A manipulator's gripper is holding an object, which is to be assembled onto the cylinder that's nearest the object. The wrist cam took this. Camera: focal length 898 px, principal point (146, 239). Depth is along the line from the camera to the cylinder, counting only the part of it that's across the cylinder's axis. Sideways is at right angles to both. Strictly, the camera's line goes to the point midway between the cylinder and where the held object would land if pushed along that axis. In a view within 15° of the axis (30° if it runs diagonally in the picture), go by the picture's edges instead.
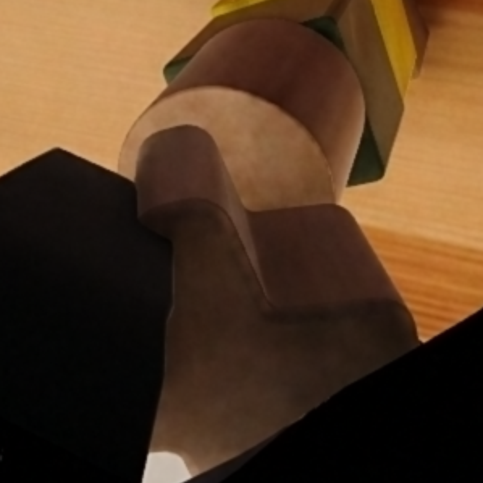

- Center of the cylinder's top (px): (221, 195)
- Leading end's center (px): (208, 270)
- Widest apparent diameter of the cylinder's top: 228 px
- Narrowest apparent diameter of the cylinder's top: 196 px
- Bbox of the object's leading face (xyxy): [45, 106, 379, 413]
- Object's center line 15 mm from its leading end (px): (217, 335)
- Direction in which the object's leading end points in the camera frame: [0.02, -0.36, 0.93]
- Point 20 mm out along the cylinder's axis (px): (170, 277)
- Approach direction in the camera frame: [0.34, -0.48, 0.81]
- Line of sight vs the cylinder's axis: 31°
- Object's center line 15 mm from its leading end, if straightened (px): (163, 352)
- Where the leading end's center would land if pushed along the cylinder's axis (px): (253, 190)

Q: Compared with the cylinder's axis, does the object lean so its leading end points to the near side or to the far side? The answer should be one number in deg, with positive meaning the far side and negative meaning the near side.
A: 17

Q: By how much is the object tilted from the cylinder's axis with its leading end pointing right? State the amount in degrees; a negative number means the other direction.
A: -13

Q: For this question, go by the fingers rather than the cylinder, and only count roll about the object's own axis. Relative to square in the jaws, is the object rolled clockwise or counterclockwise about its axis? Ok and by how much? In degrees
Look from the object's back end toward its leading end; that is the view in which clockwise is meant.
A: Counterclockwise, 1°

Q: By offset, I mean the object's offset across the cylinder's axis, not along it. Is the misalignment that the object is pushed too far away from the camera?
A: No

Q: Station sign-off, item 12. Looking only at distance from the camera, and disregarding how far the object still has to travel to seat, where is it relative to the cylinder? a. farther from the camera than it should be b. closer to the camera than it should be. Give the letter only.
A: b
